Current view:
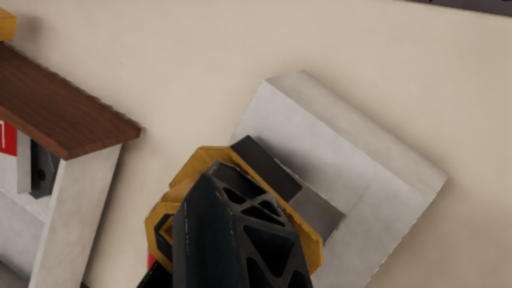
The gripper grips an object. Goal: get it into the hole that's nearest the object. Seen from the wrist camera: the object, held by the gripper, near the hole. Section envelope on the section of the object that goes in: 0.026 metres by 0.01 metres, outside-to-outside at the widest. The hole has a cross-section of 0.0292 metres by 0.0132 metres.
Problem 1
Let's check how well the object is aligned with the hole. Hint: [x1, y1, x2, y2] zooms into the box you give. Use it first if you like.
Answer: [130, 18, 400, 288]
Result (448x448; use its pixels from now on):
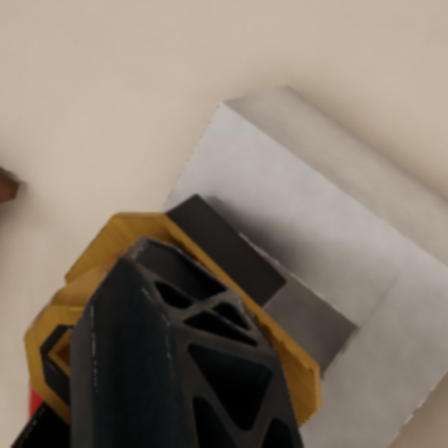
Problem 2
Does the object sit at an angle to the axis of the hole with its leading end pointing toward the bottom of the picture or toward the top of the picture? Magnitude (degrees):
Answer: 3° up
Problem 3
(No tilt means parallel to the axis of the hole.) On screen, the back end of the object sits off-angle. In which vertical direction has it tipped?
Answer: Down
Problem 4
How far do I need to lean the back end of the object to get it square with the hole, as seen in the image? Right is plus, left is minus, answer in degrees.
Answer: -3°
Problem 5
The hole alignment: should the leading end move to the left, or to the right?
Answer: Right
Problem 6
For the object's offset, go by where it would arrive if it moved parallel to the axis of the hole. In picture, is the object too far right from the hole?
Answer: No
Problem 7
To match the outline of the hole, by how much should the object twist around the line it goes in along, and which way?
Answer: Anticlockwise, 10°.
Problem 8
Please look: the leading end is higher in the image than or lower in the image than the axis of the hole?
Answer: Higher
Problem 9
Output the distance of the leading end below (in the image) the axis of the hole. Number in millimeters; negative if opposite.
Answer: -11.3
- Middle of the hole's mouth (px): [281, 306]
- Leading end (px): [229, 251]
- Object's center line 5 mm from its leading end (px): [219, 259]
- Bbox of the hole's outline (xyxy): [209, 235, 359, 378]
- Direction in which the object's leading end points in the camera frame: [0.41, -0.27, 0.87]
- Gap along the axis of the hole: 3.9 mm
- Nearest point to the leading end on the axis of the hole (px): [274, 312]
